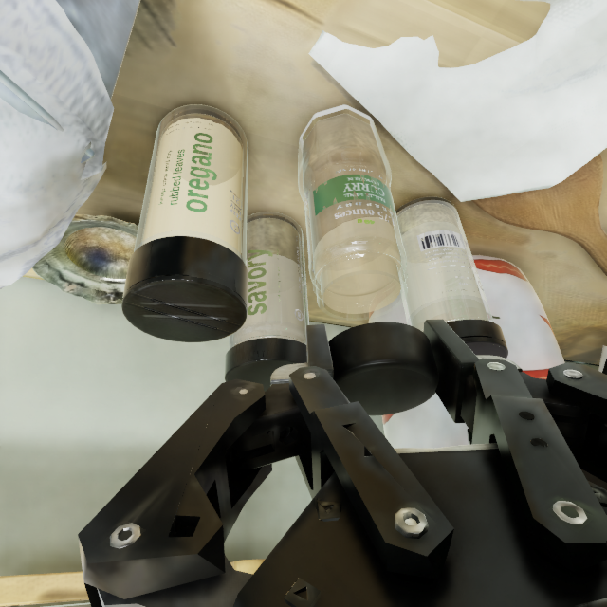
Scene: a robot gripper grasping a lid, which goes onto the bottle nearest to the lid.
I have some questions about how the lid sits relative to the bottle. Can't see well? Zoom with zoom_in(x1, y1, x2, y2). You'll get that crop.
zoom_in(300, 230, 520, 450)
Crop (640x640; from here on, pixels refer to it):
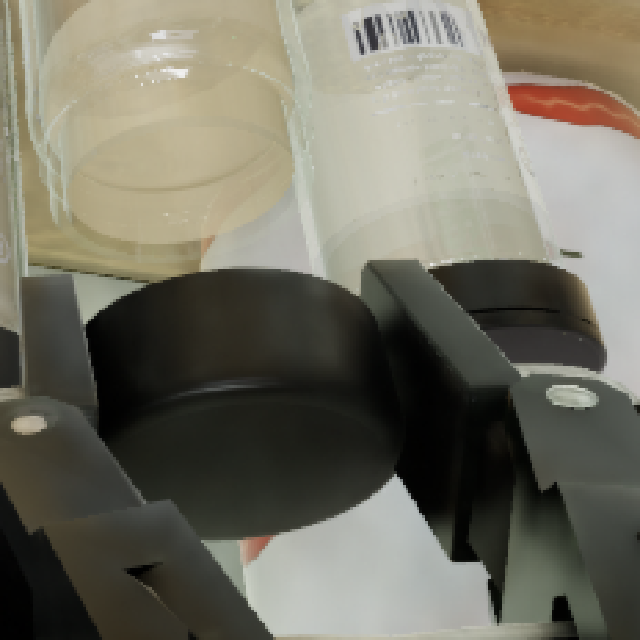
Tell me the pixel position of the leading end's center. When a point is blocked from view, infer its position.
[220, 357]
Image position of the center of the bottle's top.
[181, 196]
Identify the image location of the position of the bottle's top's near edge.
[169, 119]
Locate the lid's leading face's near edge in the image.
[207, 267]
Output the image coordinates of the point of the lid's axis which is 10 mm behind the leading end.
[231, 425]
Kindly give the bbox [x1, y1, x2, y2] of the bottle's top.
[50, 116, 314, 263]
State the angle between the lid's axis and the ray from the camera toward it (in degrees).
59
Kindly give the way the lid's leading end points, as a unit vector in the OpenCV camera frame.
[-0.03, -0.78, 0.62]
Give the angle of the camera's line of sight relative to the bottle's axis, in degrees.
58
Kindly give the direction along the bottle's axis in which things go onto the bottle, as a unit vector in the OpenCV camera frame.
[-0.06, -0.84, 0.54]
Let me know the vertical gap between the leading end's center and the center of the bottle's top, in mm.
25.7
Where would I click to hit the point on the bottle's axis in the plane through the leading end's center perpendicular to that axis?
[206, 360]
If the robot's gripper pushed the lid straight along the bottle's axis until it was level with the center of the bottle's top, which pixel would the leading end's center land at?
[194, 193]
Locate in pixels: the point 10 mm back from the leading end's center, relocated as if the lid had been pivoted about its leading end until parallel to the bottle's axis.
[231, 429]
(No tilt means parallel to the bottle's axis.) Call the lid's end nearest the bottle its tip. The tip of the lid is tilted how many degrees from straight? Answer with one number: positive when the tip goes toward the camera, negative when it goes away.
-6°
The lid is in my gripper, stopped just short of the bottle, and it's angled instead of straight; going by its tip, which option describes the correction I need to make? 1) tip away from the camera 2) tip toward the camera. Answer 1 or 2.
2
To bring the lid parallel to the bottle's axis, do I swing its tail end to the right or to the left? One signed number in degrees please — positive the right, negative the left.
0
